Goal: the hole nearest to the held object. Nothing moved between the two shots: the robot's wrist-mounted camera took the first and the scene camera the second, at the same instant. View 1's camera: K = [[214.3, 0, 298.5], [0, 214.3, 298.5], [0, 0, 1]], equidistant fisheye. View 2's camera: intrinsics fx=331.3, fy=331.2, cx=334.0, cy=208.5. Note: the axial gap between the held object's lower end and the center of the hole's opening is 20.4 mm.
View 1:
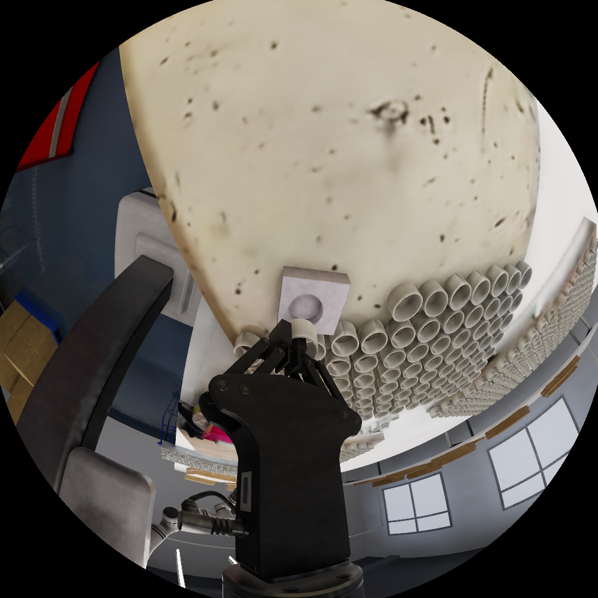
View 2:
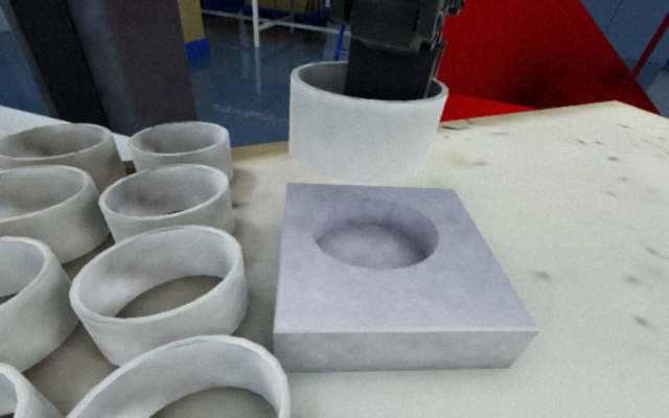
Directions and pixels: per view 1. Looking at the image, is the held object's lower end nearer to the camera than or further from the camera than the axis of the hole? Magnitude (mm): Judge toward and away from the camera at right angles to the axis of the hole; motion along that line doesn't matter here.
6 mm further
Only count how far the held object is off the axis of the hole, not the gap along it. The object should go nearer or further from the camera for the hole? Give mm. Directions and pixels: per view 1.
Nearer, 6 mm.
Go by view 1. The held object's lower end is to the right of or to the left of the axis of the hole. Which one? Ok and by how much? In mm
7 mm left
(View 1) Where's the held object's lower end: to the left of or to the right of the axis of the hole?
left
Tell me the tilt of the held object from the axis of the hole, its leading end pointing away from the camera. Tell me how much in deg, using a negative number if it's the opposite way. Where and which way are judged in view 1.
0.9
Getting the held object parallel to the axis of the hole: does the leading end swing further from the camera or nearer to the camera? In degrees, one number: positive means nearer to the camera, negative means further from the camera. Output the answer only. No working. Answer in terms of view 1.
0.9
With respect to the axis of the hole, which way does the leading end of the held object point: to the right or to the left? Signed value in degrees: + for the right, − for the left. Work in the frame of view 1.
-0.4
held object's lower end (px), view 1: [298, 334]
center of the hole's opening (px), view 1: [305, 311]
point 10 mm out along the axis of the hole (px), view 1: [306, 320]
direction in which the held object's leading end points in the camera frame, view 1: [-0.03, -0.59, 0.81]
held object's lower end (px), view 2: [358, 152]
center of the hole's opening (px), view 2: [375, 229]
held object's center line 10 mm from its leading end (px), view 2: [365, 114]
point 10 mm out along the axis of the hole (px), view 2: [381, 200]
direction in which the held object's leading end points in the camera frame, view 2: [-0.10, 0.79, 0.61]
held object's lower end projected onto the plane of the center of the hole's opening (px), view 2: [349, 216]
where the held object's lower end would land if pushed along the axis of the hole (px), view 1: [297, 317]
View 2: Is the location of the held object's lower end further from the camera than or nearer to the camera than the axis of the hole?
further
